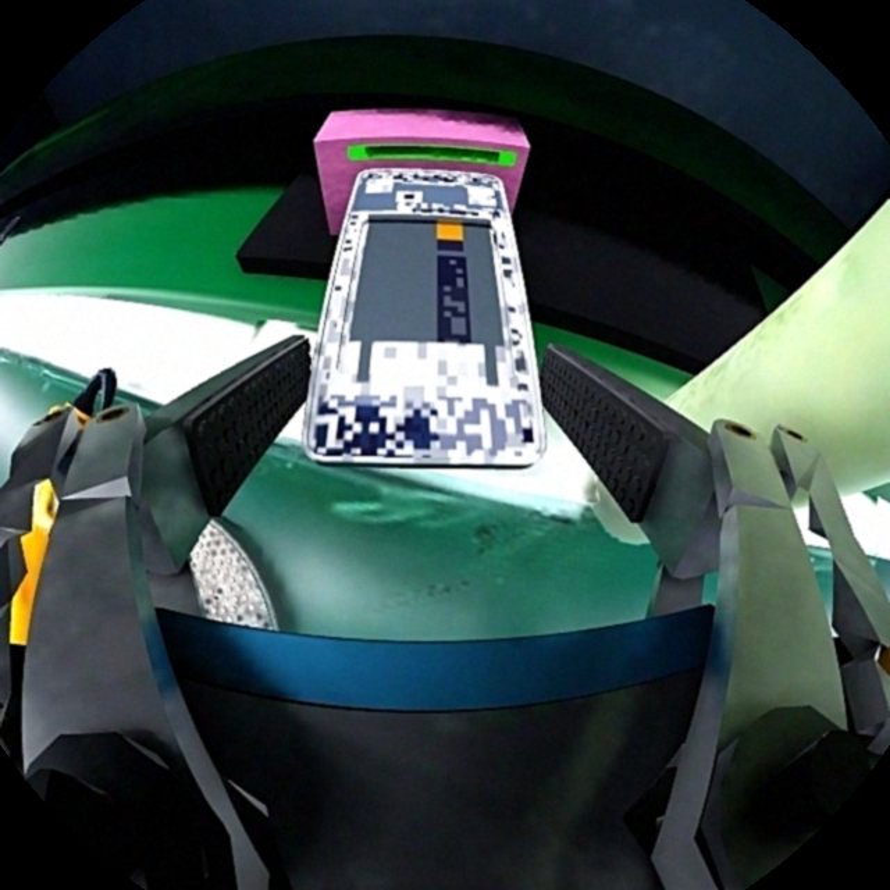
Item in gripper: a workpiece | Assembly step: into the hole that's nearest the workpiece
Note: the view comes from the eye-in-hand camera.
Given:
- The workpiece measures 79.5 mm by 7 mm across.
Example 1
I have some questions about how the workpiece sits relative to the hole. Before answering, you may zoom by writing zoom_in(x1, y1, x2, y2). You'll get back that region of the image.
zoom_in(190, 20, 670, 500)
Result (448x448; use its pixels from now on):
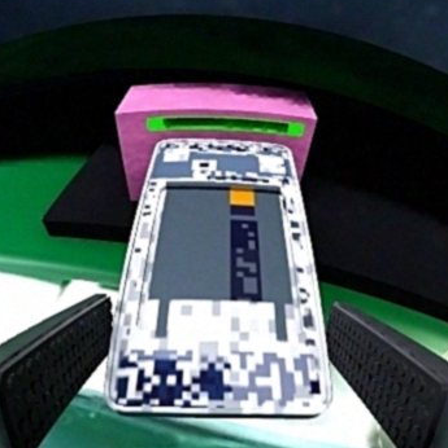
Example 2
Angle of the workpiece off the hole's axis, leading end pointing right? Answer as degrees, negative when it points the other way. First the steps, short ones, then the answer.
Leading end at (223, 144)
50 mm back along its center line: (222, 190)
If it were straight, that would be at (222, 190)
The difference has a component of 0.2 px left
At about 1.99 px/mm, that's 0.2 / 1.99 = 0.1 mm
Its tail end leans asin(0.1 / 50) = 0° that way
Answer: 0
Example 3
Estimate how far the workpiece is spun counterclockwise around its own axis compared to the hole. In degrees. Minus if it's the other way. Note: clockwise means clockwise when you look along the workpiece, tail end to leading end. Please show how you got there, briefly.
Across its leading end, its midline runs from (163, 143) to (283, 149)
Matched to the hole, that would run from (163, 144) to (283, 148)
So it's rolled about 1° clockwise
Answer: -1
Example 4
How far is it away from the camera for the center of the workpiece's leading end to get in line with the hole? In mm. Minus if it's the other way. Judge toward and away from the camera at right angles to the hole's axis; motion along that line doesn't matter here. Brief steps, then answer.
Leading end at (223, 144), hole at (225, 123)
Gap along the axis ≈ 22.9 mm
Pushed straight in, it lands at (224, 128)
Its miss has a component of 4.8 px away from the camera
Scale that way ≈ 1.26 px/mm
Offset = 4.8 / 1.26 = 3.8 mm
Answer: -3.8
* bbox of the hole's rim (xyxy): [162, 118, 289, 133]
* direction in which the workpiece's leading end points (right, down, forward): [-0.01, -0.95, 0.32]
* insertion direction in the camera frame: [-0.01, -0.95, 0.31]
